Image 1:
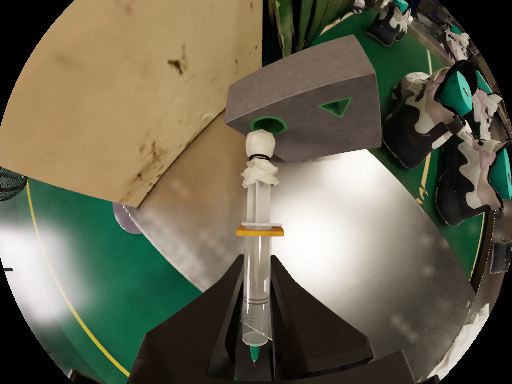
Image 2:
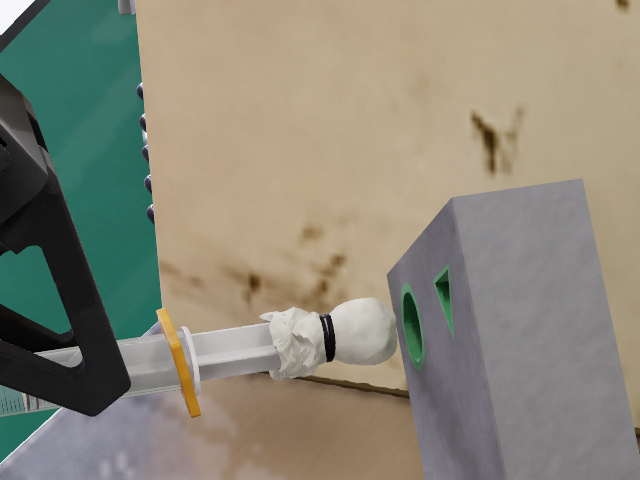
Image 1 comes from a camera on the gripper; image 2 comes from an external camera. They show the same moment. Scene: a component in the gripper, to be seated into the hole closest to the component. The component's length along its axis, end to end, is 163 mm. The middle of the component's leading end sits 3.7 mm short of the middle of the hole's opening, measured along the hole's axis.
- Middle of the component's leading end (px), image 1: x=260, y=132
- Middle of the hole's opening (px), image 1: x=268, y=126
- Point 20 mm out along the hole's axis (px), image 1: x=268, y=153
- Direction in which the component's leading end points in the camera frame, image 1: [0.02, -0.98, 0.20]
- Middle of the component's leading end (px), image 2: x=395, y=328
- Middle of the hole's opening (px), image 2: x=412, y=327
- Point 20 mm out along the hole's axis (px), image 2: x=343, y=338
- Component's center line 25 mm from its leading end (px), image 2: x=309, y=341
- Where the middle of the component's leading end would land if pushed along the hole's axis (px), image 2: x=408, y=326
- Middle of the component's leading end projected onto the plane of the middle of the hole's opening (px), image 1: x=260, y=128
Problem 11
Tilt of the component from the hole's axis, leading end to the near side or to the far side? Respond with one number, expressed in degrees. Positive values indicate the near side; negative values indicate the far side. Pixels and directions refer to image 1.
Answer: 0
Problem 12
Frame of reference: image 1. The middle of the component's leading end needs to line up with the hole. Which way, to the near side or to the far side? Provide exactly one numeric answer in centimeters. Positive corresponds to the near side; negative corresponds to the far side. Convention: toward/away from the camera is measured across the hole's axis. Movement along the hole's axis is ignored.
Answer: 0.20
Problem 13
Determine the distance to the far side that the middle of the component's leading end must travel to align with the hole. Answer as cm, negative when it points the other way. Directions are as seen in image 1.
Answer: -0.20
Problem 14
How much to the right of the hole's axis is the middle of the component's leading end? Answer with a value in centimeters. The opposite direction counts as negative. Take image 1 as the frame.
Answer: -0.53
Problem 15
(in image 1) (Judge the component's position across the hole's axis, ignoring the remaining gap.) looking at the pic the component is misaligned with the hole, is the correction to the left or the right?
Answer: to the right
